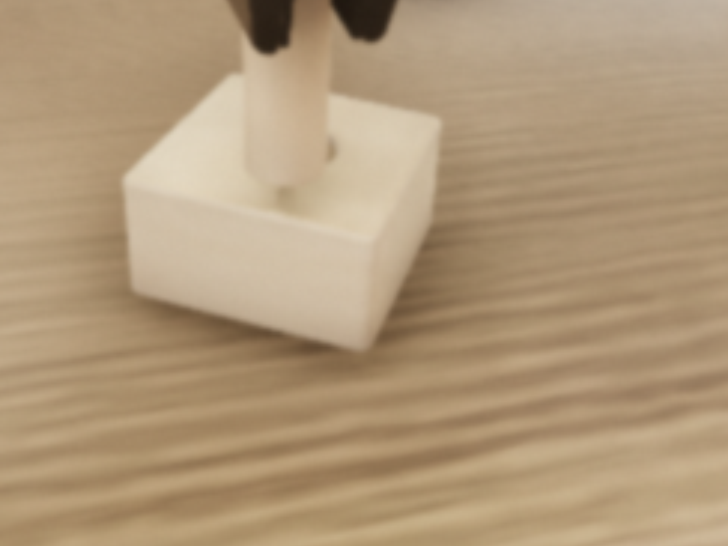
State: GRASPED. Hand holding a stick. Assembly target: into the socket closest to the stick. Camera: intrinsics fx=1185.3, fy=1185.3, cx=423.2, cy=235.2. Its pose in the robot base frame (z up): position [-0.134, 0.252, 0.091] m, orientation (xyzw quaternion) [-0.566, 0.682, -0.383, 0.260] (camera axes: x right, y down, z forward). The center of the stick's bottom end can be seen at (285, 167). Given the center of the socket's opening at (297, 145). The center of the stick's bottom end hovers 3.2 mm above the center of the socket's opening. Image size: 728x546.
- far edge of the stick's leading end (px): (285, 148)
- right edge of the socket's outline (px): (337, 146)
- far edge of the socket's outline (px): (297, 125)
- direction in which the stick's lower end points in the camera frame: [-0.08, 0.84, 0.53]
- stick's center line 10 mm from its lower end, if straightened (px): (286, 87)
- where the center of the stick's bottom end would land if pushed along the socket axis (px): (284, 192)
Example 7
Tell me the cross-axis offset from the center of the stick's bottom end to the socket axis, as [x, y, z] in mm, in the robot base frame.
[10.1, -2.8, 0.0]
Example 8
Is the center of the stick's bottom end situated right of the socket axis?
no
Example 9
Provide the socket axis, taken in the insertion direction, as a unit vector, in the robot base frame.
[0.00, 0.00, -1.00]
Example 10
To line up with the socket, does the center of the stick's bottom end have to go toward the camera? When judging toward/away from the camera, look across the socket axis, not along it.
no
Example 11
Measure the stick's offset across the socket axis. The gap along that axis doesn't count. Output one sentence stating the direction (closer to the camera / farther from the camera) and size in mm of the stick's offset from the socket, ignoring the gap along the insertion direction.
The stick is 10 mm closer to the camera.
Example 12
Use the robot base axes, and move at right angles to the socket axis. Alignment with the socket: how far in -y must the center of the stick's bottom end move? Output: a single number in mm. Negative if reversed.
3
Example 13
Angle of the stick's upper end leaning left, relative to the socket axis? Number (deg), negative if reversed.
0
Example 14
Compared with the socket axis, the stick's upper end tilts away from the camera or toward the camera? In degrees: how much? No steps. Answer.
3° away
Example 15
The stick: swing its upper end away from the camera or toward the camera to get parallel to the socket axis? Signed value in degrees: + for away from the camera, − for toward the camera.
-3
